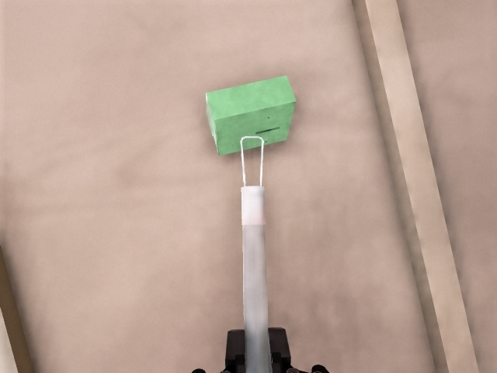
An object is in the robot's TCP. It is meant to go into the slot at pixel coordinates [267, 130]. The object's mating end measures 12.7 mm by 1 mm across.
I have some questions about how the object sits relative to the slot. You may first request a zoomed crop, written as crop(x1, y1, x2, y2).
crop(190, 100, 320, 230)
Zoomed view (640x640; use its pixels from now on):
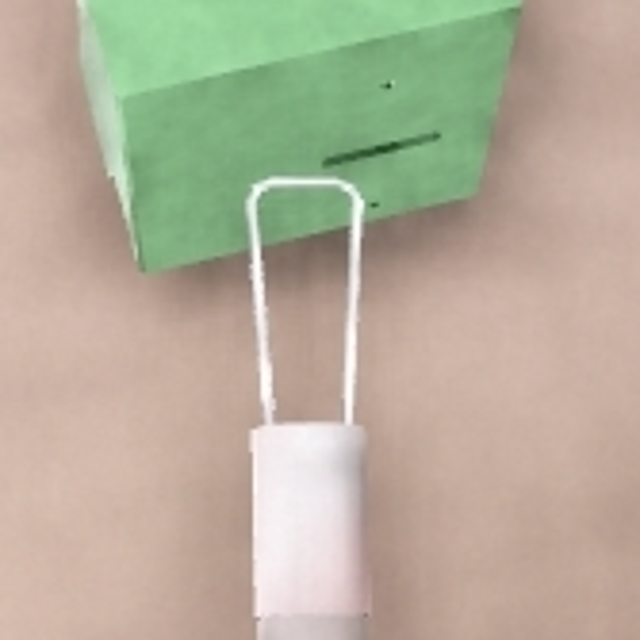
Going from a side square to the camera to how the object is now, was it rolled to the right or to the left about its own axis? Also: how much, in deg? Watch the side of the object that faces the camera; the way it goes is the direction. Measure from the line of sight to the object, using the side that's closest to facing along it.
3.9 degrees right
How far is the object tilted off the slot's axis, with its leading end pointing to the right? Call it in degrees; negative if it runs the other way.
15.5
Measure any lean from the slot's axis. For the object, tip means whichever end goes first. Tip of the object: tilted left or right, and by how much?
Right by 15.5°
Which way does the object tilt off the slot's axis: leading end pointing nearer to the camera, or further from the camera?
Nearer
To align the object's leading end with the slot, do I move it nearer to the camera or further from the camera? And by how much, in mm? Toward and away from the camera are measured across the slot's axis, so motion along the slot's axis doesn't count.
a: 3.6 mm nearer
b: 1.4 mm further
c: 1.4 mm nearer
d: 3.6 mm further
d
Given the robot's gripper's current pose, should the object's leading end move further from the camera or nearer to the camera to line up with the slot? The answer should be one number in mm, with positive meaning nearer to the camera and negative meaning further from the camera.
-3.6
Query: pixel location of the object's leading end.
(303, 177)
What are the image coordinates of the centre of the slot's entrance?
(381, 149)
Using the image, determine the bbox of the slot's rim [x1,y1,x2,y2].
[321, 131, 440, 168]
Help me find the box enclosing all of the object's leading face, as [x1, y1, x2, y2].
[252, 175, 354, 178]
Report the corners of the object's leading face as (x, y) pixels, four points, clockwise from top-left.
(253, 175), (354, 175), (354, 178), (252, 178)
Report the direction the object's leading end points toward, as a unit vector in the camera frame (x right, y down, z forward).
[-0.02, -0.98, 0.20]
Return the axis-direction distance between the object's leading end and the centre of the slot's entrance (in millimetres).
2.0
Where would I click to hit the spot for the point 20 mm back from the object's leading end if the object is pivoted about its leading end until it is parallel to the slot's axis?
(354, 337)
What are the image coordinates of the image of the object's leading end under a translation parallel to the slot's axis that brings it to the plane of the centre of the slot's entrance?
(298, 161)
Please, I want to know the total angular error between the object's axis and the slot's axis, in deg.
16.9
